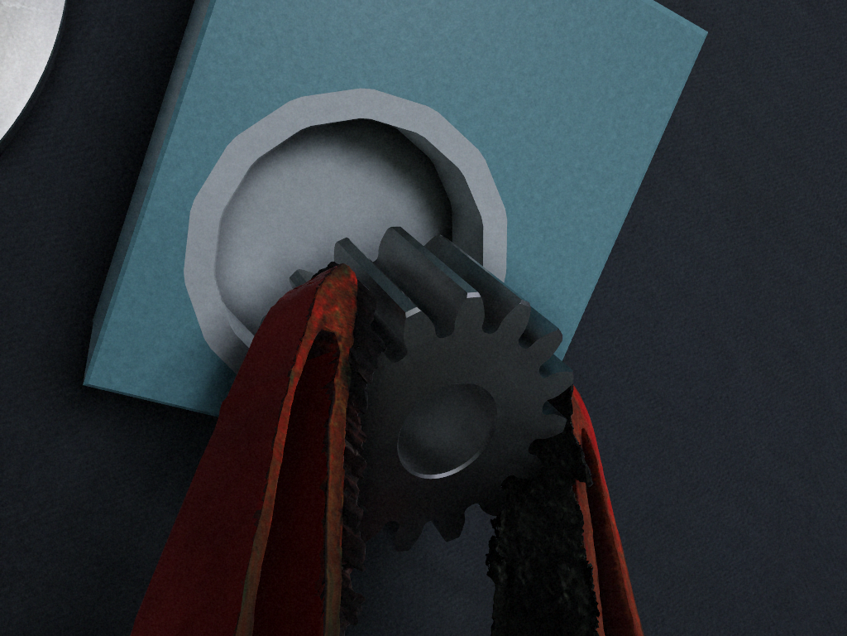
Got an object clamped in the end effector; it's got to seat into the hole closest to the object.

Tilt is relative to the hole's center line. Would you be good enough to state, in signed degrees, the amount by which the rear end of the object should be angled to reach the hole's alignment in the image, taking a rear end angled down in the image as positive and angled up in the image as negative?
-10°

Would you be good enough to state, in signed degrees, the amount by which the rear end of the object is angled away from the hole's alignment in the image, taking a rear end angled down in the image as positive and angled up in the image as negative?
+10°

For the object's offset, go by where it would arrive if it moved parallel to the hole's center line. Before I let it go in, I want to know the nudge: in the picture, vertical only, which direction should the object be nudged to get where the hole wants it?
Up

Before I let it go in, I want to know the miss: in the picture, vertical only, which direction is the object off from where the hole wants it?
Down

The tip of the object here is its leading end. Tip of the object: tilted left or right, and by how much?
Left by 8°

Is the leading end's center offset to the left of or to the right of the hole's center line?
Right

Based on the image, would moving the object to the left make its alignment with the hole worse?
No
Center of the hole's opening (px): (356, 261)
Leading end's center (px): (378, 347)
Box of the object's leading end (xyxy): [252, 225, 489, 454]
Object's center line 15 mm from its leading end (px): (417, 394)
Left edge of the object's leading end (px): (250, 371)
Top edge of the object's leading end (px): (384, 226)
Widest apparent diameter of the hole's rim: 277 px
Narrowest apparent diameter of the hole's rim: 262 px
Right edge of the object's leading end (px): (489, 326)
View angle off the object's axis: 38°
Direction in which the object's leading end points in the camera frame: [-0.44, -0.44, 0.79]
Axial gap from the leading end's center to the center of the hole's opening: 4.6 mm
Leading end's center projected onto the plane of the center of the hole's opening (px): (370, 338)
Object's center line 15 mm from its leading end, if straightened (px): (405, 381)
